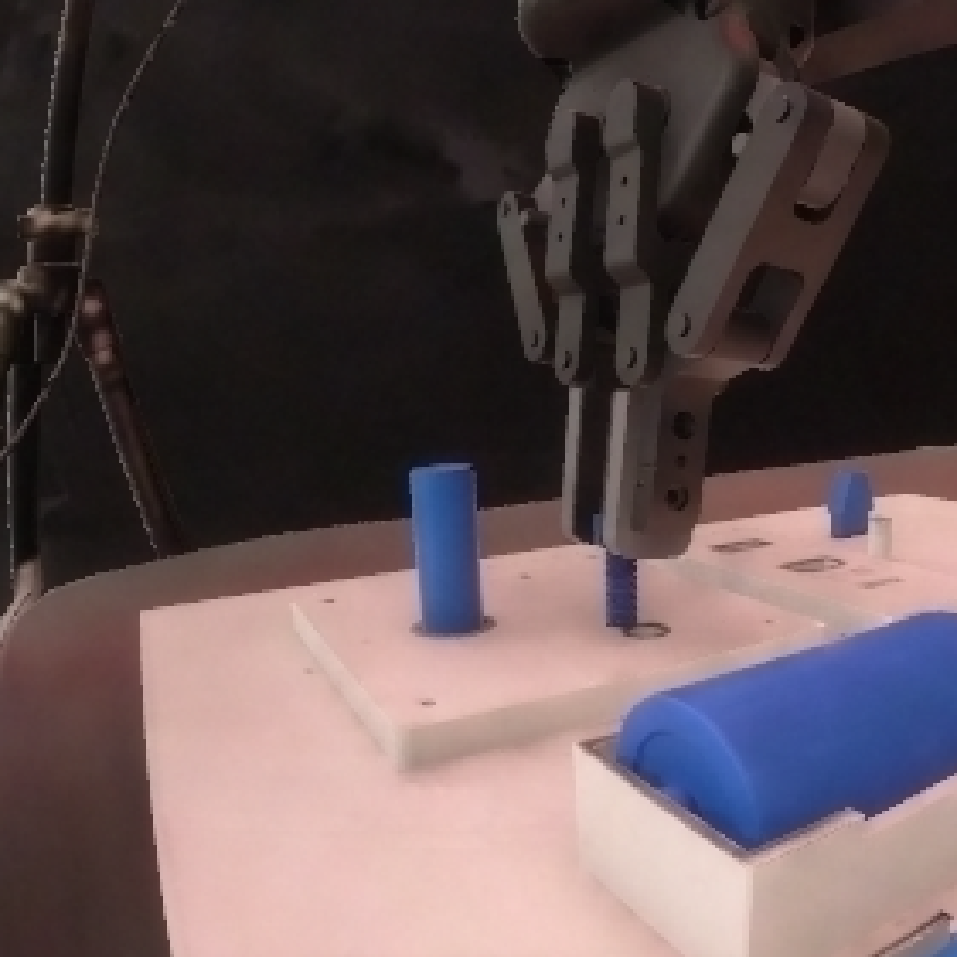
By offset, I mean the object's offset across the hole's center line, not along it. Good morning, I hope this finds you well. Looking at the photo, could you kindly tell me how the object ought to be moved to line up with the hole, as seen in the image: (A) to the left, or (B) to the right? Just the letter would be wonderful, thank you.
B
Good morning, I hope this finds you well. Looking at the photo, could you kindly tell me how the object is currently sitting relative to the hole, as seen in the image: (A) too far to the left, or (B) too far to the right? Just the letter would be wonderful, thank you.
A
